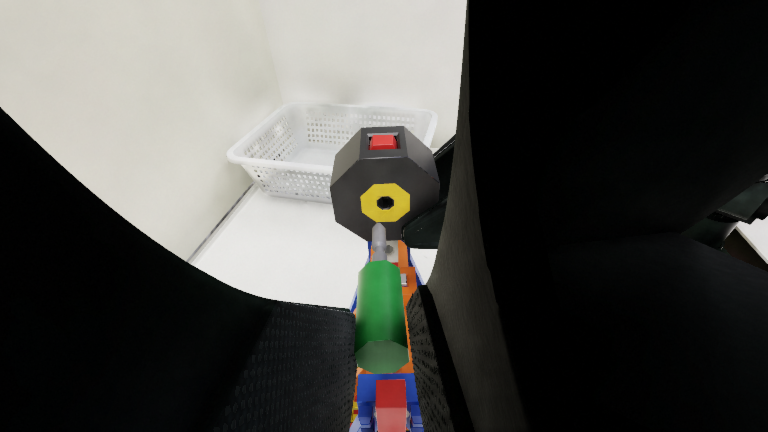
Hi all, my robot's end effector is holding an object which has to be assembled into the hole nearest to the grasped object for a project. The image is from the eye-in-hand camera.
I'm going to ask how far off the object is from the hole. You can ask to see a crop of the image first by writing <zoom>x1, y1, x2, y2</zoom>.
<zoom>350, 180, 450, 280</zoom>
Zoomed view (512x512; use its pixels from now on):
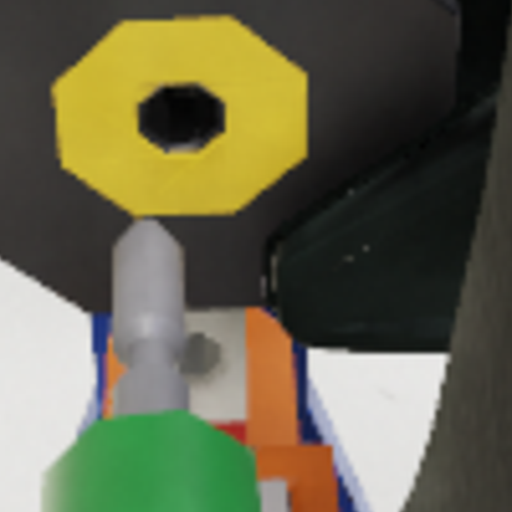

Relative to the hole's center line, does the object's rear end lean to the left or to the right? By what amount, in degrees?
0 deg

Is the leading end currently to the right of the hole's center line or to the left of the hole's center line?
Left

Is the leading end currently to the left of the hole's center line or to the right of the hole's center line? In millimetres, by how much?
Left, 3 mm

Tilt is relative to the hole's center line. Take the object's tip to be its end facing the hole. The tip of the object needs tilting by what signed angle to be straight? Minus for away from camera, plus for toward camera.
+9°

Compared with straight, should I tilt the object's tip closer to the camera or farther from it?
Closer to the camera.

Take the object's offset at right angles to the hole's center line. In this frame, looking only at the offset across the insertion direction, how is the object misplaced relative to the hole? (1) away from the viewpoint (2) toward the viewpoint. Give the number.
1
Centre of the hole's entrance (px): (181, 120)
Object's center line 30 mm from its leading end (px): (152, 461)
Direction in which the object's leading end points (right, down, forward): [-0.03, -0.53, 0.85]
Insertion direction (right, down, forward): [-0.03, -0.65, 0.76]
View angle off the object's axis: 34 deg
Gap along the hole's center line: 8 mm
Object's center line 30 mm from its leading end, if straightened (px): (151, 504)
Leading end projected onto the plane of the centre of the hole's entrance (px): (145, 174)
